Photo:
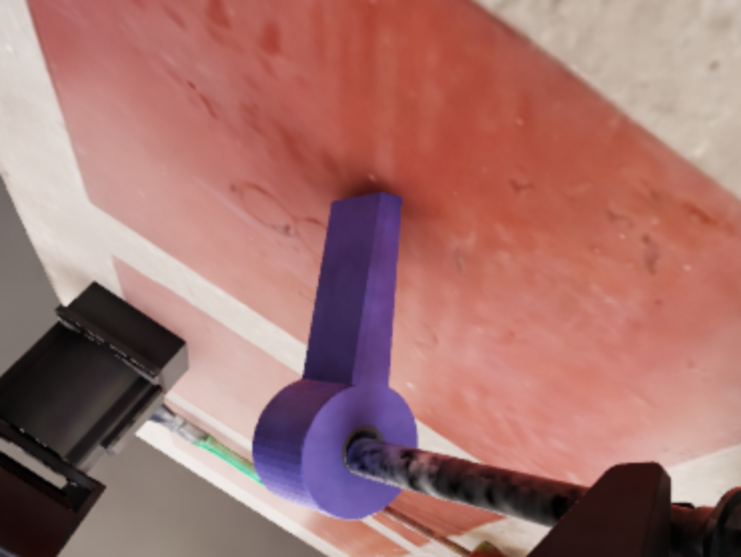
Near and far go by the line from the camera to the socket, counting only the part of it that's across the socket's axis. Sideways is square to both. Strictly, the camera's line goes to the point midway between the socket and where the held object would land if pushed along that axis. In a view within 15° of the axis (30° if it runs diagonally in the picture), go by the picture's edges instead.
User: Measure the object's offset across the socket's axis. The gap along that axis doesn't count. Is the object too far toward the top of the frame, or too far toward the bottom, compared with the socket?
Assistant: Too far toward the bottom
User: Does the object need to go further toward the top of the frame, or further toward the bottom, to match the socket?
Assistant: Further toward the top
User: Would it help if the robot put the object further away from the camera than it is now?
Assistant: Yes
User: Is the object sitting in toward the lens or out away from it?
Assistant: in
